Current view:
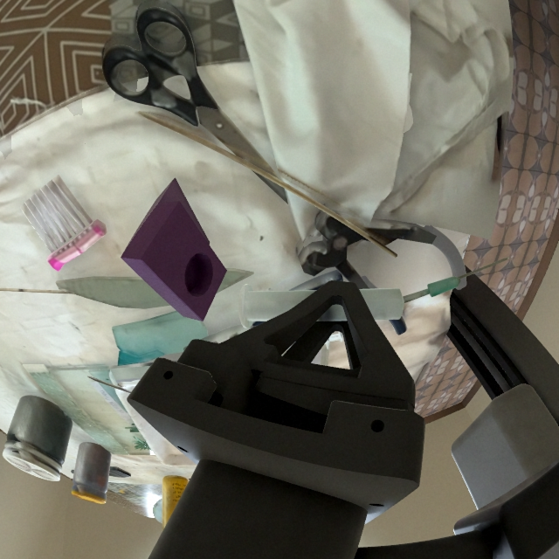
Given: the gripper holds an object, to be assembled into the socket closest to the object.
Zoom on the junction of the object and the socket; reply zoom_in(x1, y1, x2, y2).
zoom_in(100, 140, 390, 430)
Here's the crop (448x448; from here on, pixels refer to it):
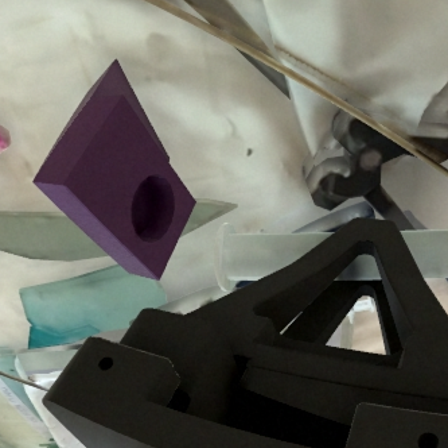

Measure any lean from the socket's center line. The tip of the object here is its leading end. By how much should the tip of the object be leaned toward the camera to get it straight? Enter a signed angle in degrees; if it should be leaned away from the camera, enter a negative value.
-10.8°

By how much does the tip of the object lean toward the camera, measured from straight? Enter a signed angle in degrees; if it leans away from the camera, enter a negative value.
10.8°

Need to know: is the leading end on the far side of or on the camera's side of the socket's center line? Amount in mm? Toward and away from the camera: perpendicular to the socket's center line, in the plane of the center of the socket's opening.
8.5 mm to the far side

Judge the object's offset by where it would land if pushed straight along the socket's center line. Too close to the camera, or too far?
Too far.
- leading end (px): [225, 257]
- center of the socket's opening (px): [154, 208]
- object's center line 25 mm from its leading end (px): [295, 256]
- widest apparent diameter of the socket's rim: 68 px
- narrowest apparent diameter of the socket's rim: 42 px
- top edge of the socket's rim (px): [160, 174]
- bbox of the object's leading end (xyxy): [213, 223, 235, 290]
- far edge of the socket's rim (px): [174, 213]
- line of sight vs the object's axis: 71.2 deg
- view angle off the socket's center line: 50.5 deg
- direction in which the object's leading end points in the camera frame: [-0.98, 0.03, 0.21]
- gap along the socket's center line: 28.2 mm
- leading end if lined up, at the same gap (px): [218, 217]
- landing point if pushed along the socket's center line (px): [162, 245]
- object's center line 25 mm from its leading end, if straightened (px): [291, 268]
